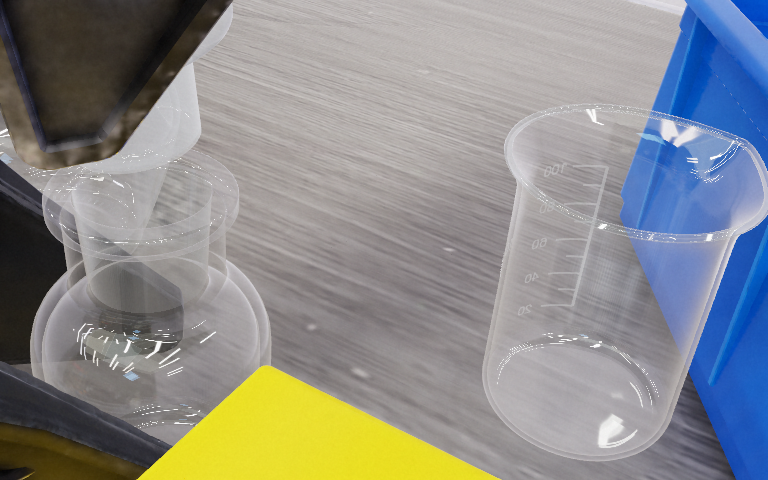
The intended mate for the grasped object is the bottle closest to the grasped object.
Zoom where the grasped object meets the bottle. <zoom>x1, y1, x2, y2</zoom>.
<zoom>30, 30, 320, 320</zoom>
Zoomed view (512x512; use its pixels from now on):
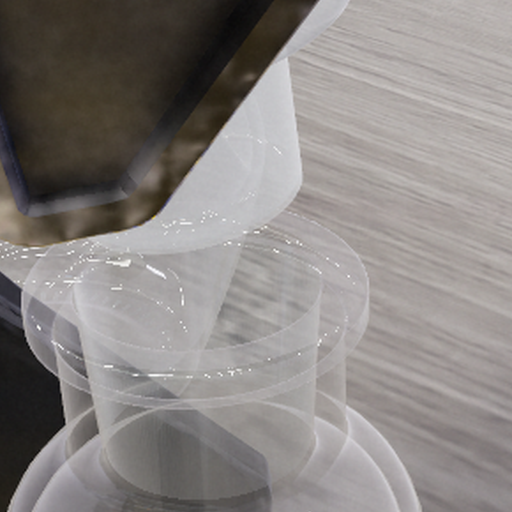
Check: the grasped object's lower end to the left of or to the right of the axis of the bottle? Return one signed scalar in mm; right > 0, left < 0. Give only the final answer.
-0.1
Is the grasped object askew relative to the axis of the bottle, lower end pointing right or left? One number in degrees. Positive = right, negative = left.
+9.3
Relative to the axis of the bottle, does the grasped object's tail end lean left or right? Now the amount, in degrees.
Left, 9.3°
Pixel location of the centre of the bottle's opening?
(197, 279)
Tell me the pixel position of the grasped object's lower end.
(189, 191)
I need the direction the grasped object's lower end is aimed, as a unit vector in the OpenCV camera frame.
[0.07, 0.79, 0.61]
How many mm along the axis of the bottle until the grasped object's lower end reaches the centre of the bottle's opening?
9.8 mm
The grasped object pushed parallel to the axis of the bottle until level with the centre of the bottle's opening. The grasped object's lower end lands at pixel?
(196, 280)
